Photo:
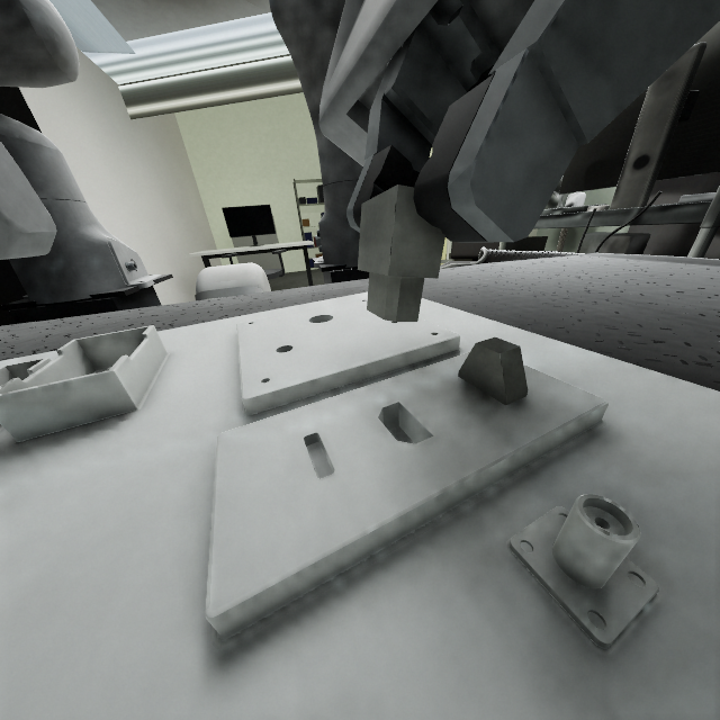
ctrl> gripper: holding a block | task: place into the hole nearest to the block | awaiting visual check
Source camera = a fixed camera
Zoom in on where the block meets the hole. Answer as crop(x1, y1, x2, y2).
crop(240, 140, 600, 500)
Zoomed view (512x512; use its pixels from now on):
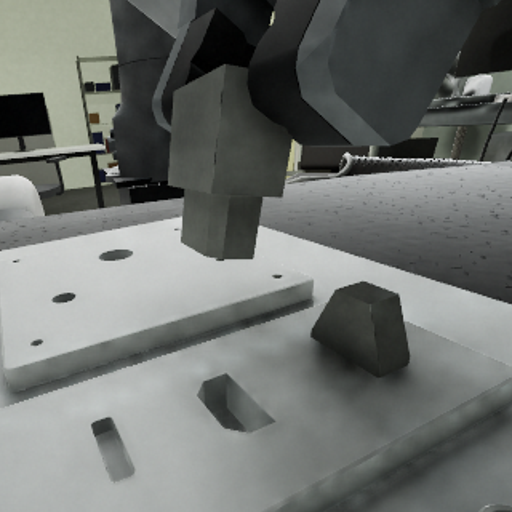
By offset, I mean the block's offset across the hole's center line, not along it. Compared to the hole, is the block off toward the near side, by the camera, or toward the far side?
Toward the far side, 3.4 mm.
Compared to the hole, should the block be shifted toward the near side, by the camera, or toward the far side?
Toward the near side, 3.4 mm.
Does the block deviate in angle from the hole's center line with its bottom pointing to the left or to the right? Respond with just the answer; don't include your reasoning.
left
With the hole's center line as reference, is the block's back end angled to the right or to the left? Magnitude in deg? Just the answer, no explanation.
right, 7.9 deg
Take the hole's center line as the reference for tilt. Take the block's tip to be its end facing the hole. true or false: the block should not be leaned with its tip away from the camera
false
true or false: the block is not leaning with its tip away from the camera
true
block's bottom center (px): (212, 249)
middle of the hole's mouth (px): (229, 402)
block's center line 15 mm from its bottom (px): (221, 161)
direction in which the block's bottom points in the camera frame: [-0.07, 0.93, 0.36]
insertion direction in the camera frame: [0.08, 0.88, 0.46]
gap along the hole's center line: 34.0 mm
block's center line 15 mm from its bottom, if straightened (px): (209, 162)
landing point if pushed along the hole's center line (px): (216, 391)
